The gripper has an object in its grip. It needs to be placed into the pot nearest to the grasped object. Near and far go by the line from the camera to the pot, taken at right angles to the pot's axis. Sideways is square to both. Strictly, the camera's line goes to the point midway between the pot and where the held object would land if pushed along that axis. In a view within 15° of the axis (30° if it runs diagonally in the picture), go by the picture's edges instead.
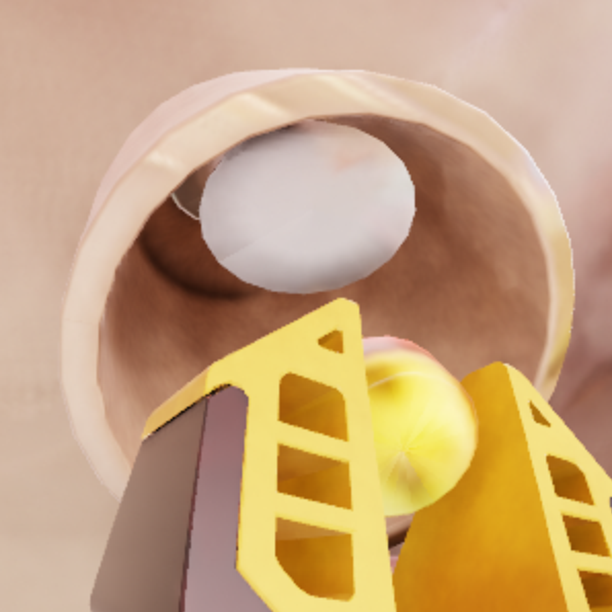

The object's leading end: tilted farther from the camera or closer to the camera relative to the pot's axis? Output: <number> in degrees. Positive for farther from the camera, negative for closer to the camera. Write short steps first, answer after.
If it were straight, the object would be seen about 38° from end-on
It's seen about 30° from end-on
Its rear end leans 38 - 30 = 8° closer to the camera, so its leading end points farther from the camera
=> 8
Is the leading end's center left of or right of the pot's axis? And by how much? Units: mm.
0.9 mm left
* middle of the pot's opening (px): (347, 362)
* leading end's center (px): (375, 410)
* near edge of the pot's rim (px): (208, 159)
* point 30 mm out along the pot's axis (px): (397, 431)
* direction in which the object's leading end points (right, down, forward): [-0.32, -0.25, 0.91]
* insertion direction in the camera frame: [-0.40, -0.34, 0.85]
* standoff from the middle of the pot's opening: 23.3 mm
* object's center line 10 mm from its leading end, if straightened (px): (395, 436)
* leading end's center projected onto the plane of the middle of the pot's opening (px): (339, 359)
